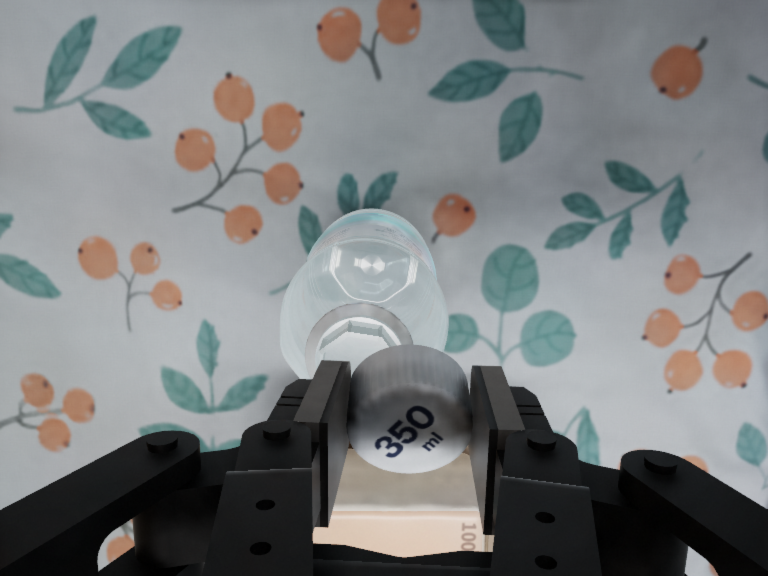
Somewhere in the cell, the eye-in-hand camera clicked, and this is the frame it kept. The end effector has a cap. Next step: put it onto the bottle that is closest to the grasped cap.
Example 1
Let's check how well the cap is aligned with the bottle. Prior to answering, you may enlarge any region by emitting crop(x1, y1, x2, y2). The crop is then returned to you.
crop(230, 250, 550, 570)
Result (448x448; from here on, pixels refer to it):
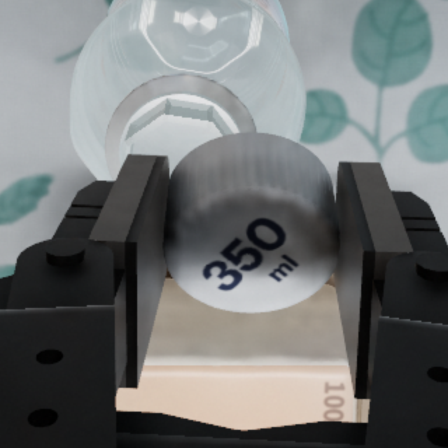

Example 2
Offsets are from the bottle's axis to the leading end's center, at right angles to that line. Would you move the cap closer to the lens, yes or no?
No

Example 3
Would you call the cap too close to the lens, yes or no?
Yes

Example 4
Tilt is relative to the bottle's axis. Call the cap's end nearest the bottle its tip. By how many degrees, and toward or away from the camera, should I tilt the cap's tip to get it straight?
21.4 degrees, away from the camera.

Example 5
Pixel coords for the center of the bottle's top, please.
[178, 173]

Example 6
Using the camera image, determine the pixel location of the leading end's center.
[249, 196]

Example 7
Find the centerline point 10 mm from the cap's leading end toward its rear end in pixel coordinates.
[251, 237]

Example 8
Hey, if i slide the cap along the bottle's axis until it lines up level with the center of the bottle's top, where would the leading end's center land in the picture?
[247, 167]
